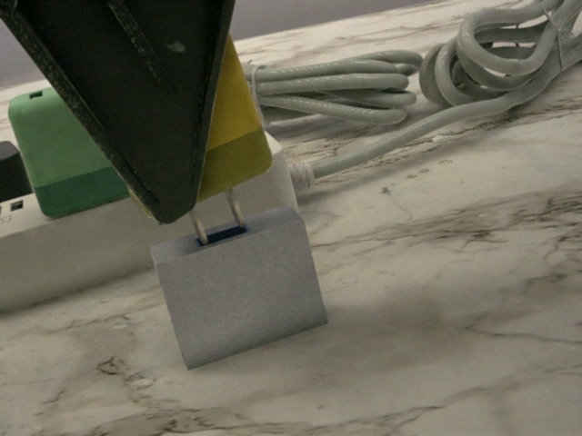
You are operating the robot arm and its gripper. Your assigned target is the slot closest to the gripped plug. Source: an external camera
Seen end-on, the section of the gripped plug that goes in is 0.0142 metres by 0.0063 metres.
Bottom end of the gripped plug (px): [223, 234]
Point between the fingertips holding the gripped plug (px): [191, 180]
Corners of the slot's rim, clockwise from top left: [196, 238], [243, 224], [248, 231], [200, 246]
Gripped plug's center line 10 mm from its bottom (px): [212, 205]
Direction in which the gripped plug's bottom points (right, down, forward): [0.31, 0.88, 0.36]
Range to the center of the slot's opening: 28.6 cm
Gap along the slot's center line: 1.1 mm
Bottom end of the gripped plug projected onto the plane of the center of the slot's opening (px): [224, 237]

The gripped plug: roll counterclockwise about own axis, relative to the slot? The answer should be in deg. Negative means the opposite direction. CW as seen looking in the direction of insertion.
7

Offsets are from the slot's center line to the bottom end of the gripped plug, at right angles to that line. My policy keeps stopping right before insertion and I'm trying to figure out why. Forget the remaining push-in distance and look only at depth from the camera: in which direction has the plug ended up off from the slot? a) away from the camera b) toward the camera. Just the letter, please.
b

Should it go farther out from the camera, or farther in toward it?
Farther out from the camera, 2.1 mm.

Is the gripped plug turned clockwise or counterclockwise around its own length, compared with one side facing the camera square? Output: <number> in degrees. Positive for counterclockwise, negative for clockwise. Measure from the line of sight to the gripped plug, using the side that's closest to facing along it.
11
